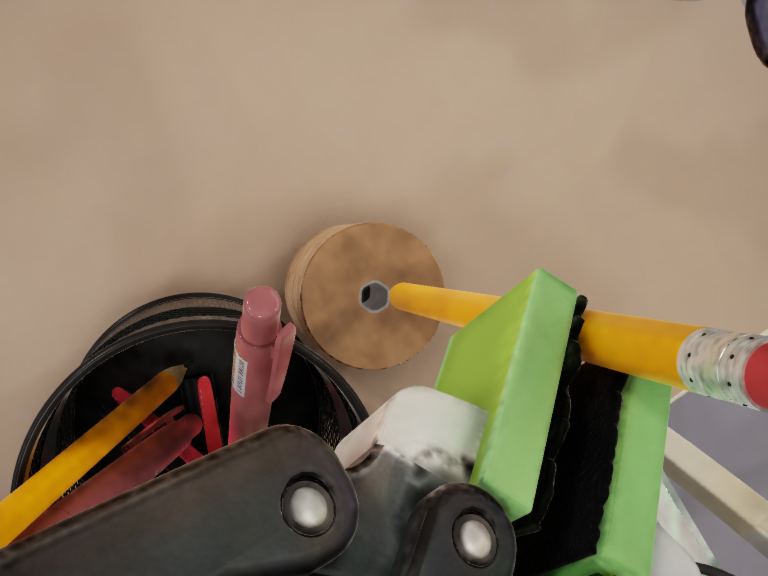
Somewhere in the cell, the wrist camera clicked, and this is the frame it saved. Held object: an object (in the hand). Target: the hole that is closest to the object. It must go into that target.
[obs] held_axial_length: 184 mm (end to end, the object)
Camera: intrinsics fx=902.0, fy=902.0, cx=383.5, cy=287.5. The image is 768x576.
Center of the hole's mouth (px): [374, 296]
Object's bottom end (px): [388, 293]
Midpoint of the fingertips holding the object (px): [560, 344]
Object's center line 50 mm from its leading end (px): [432, 302]
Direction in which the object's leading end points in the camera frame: [-0.20, -0.04, 0.98]
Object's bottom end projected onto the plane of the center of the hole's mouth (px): [386, 292]
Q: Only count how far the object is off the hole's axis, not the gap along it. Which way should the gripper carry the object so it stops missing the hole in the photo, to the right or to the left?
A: It should carry it to the left.
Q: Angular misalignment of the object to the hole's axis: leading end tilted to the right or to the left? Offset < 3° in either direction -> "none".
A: none
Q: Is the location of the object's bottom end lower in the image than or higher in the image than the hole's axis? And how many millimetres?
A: Higher, 1 mm
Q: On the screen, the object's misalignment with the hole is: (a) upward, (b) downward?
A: (a) upward
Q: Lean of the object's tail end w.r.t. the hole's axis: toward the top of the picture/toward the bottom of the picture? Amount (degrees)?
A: Up, 1°
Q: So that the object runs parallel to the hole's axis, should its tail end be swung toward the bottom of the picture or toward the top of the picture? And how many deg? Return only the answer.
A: Down, 1°
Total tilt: 1°
